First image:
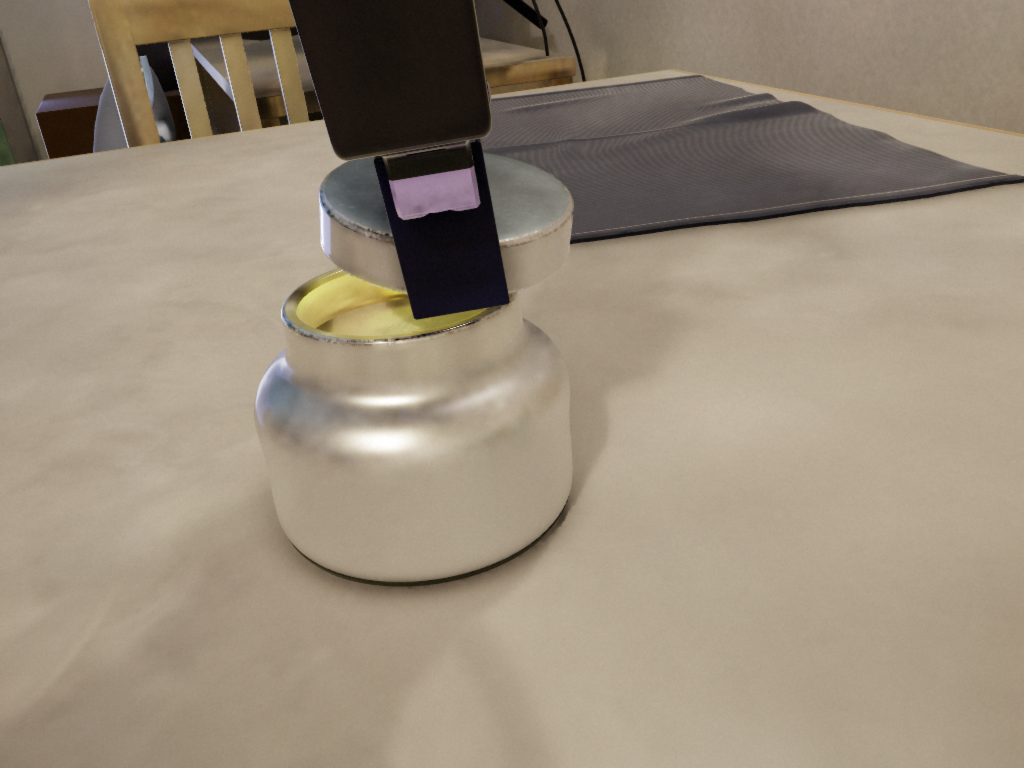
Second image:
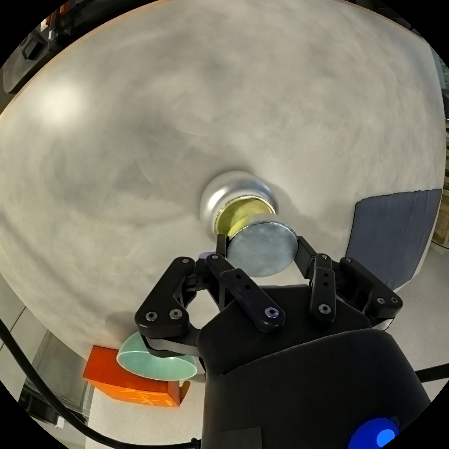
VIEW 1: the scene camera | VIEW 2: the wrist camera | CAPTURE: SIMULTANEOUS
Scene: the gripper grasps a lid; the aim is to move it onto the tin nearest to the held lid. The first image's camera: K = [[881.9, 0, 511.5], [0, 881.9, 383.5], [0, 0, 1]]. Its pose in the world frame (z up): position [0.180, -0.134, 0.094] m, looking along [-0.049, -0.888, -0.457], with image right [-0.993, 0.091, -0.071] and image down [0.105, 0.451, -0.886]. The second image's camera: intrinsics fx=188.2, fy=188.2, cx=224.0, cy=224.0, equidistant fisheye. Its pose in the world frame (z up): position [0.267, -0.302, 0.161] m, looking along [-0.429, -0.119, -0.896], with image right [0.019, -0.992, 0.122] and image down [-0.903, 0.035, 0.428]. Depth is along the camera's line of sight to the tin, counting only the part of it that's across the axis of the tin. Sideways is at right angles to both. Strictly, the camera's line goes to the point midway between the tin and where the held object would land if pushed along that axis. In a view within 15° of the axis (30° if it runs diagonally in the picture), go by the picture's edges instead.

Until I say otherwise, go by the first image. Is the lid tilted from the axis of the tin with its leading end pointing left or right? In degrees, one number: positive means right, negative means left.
-7
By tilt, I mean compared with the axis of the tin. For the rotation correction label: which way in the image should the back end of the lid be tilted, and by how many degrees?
Left, 7°
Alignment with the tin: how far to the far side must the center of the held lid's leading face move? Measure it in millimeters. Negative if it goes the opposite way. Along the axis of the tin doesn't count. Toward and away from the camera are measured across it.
-11.6
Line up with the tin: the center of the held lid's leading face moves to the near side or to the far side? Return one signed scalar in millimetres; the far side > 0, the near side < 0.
-11.6
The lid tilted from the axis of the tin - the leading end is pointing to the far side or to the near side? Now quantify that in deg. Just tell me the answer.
far side, 8 deg
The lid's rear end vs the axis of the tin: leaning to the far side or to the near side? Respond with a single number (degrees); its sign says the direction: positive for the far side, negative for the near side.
-8
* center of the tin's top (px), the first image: [400, 291]
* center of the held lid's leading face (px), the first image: [446, 238]
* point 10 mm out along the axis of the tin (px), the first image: [394, 253]
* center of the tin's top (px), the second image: [247, 227]
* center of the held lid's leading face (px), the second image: [261, 243]
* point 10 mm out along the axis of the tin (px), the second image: [249, 232]
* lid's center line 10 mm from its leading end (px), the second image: [262, 250]
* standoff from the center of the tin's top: 8.6 mm
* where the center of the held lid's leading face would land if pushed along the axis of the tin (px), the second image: [258, 238]
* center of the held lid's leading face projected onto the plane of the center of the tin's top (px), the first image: [449, 270]
